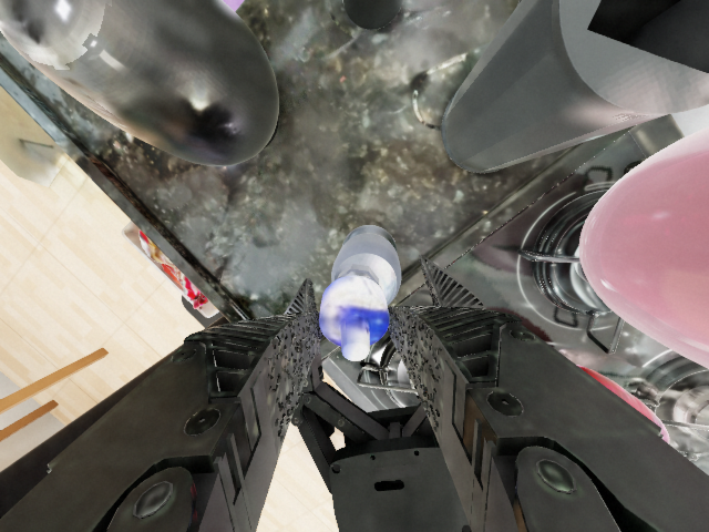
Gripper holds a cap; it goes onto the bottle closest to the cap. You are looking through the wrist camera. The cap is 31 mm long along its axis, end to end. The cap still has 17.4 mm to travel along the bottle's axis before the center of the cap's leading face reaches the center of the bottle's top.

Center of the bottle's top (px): (356, 290)
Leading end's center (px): (353, 302)
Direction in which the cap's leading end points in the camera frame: [-0.03, -0.43, 0.90]
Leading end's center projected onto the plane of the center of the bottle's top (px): (356, 291)
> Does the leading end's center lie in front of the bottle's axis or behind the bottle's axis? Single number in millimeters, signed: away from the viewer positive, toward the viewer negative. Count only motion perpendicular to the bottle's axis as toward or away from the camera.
+0.3
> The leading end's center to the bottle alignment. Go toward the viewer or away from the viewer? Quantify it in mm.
0.3 mm toward
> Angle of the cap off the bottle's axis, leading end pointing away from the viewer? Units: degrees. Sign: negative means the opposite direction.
-11
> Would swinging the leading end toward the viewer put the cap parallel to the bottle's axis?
No
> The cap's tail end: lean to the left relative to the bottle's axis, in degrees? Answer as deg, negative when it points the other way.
-9
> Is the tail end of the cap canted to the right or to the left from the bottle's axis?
Right
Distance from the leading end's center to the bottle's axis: 0.4 mm
